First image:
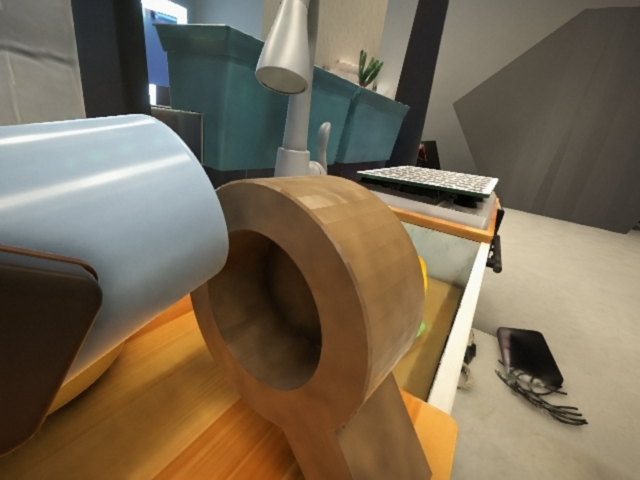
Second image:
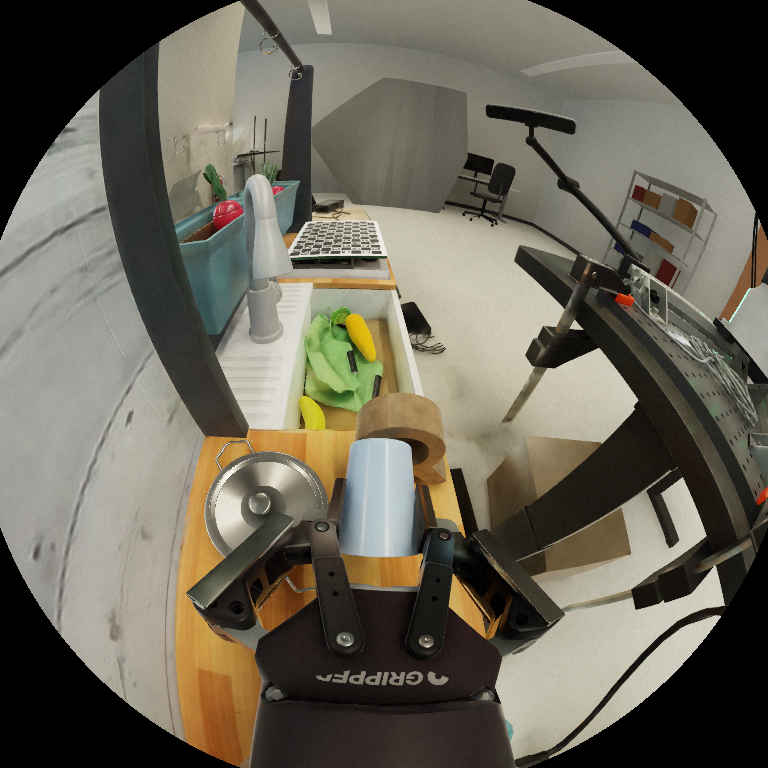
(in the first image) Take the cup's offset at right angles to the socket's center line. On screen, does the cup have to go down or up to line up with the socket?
Down
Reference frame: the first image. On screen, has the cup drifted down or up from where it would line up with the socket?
Up
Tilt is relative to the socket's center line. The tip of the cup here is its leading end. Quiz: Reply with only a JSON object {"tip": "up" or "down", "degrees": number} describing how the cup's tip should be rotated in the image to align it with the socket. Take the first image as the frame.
{"tip": "down", "degrees": 14}
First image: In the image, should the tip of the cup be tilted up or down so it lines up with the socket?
down
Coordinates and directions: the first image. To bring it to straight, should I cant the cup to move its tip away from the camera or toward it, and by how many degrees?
Tip away from the camera, 7°
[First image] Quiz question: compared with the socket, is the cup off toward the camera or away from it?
Away from it
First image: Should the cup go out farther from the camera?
No
